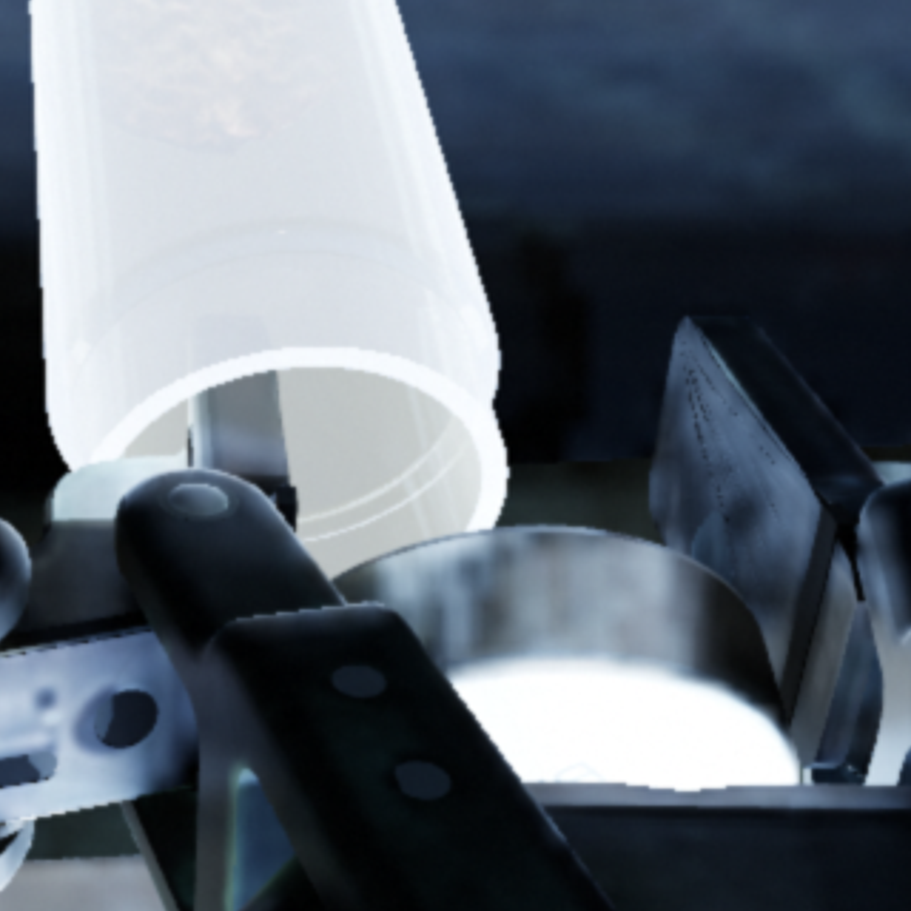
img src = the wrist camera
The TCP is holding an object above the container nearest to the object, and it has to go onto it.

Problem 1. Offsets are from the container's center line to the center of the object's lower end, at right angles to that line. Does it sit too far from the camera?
Yes.
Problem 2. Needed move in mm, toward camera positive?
11.7 mm
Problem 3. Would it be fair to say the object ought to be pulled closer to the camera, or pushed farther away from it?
pulled
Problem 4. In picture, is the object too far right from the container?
Yes
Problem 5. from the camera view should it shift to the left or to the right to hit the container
to the left
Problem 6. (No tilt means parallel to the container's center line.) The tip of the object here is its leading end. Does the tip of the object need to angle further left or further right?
Further left
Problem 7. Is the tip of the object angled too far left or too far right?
Too far right
